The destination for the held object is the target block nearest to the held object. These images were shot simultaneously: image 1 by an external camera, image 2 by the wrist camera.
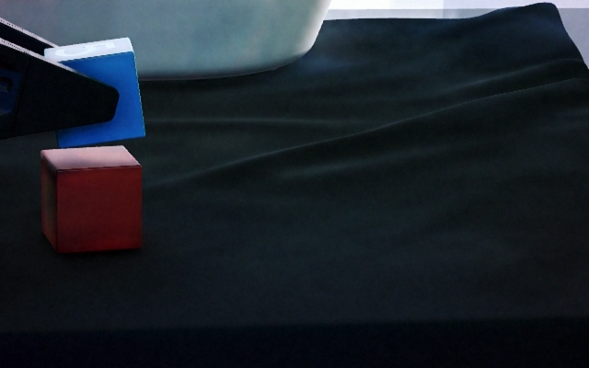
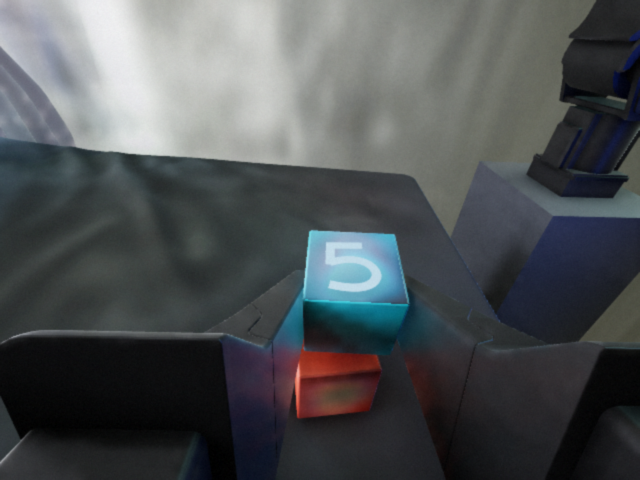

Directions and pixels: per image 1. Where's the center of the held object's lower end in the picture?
[100, 134]
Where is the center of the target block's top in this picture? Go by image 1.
[90, 157]
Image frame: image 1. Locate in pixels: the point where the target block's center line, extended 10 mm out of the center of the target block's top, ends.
[90, 129]
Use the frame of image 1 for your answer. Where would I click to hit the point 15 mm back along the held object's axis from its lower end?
[94, 92]
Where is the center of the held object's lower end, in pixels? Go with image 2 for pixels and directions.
[346, 316]
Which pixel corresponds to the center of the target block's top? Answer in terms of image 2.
[334, 337]
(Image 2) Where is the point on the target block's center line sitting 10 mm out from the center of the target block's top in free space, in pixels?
[337, 320]
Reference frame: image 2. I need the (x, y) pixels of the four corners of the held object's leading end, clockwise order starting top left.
[309, 283], [381, 287], [390, 356], [303, 352]
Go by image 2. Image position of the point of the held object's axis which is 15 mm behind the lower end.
[349, 292]
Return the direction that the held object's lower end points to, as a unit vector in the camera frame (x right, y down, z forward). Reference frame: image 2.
[-0.03, 0.73, 0.68]
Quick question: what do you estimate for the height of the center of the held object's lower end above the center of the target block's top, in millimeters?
9.0 mm
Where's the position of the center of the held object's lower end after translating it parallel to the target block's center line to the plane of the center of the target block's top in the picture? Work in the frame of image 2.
[343, 331]
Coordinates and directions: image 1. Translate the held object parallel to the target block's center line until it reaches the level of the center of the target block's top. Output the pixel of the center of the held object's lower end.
[100, 159]
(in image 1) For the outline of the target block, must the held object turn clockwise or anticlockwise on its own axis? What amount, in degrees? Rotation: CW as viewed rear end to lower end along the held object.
Anticlockwise, 9.3 degrees
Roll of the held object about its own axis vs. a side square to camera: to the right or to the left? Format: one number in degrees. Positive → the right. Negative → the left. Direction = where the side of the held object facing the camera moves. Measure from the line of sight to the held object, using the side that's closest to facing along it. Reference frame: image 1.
0.7
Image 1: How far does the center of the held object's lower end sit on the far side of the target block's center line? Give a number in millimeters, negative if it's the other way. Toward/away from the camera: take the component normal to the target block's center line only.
-3.4
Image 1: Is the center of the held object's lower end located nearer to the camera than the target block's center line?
Yes
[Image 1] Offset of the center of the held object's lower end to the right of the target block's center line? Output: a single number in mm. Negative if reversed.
3.3
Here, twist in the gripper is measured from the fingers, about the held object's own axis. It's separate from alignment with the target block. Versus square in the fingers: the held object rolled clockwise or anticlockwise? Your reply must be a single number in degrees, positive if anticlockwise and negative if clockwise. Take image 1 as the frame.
-1.6
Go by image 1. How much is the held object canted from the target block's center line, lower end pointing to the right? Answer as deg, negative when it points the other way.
7.9
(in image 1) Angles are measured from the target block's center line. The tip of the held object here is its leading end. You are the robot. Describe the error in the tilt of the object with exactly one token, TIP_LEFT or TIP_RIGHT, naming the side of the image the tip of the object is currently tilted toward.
TIP_RIGHT
